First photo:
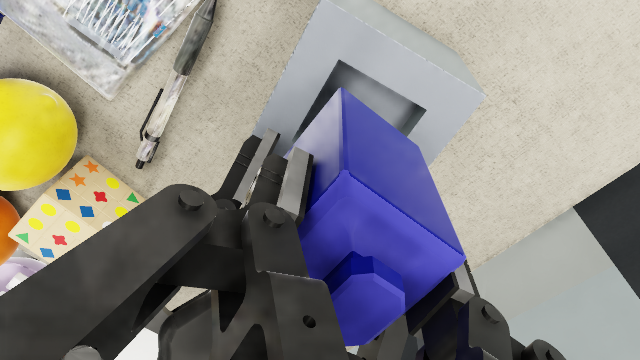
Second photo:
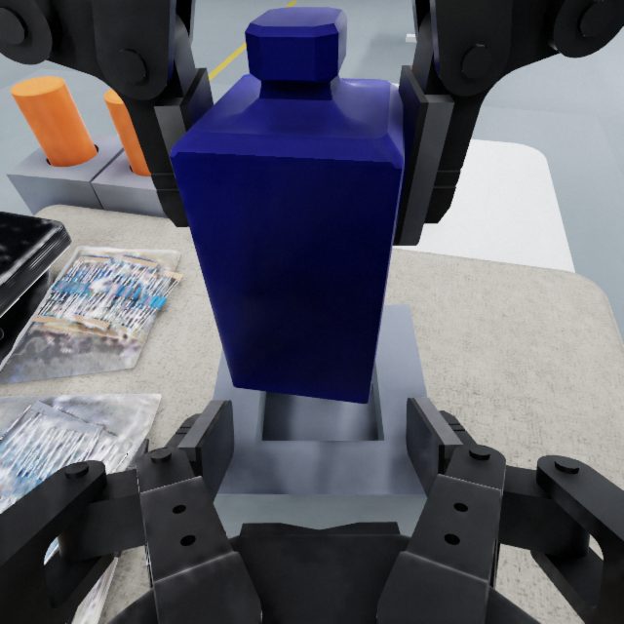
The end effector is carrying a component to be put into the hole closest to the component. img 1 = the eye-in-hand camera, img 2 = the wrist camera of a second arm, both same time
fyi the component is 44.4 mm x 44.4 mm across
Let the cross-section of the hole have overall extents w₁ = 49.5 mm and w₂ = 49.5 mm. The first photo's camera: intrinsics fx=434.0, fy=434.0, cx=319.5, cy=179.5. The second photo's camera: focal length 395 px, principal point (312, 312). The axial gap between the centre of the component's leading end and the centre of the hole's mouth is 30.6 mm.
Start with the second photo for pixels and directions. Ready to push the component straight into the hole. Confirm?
No. Tilt the component's back end 5 degrees to the near side, pivoting on its leading end. Roll it 9 degrees counterclockwise, as seen from its back end. Shift the component 3.1 mm right. Then push it straight in.
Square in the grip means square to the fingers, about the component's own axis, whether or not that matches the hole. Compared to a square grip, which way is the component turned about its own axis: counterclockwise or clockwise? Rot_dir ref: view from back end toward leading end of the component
Clockwise
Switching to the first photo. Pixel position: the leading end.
(348, 155)
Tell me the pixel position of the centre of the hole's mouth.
(356, 126)
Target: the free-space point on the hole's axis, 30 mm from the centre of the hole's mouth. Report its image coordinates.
(356, 154)
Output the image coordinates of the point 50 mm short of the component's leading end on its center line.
(352, 216)
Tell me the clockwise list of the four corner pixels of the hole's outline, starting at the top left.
(338, 58), (427, 109), (372, 183), (290, 141)
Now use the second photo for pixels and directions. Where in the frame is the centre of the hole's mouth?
(319, 383)
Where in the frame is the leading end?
(310, 344)
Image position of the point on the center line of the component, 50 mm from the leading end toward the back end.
(306, 224)
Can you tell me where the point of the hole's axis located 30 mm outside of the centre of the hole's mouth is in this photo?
(318, 341)
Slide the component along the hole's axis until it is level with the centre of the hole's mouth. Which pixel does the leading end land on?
(312, 387)
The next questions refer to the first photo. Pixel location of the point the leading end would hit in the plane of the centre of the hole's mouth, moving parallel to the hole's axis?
(349, 126)
